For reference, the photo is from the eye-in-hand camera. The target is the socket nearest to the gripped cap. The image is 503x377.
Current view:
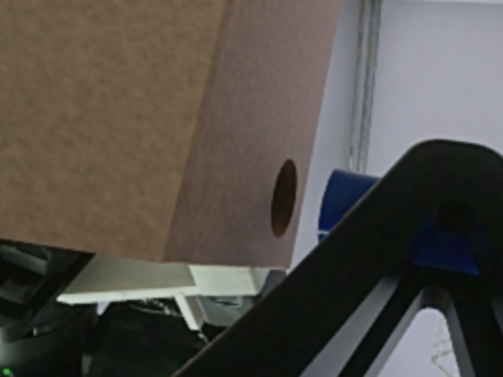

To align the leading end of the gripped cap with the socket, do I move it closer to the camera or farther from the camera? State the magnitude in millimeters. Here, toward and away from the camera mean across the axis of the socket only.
Farther, 1.8 mm

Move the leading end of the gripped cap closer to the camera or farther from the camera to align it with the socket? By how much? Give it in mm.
Farther, 1.8 mm

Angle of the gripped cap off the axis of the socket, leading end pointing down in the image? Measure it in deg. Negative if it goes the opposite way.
-3

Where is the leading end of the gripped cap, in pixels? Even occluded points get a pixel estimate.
(328, 206)

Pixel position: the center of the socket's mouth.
(285, 198)

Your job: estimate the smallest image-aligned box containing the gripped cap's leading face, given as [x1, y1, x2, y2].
[317, 168, 338, 245]

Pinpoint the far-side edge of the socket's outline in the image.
(295, 200)

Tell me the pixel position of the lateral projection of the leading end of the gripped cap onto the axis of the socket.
(330, 205)

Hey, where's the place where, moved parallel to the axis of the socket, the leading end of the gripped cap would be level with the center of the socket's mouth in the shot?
(281, 199)
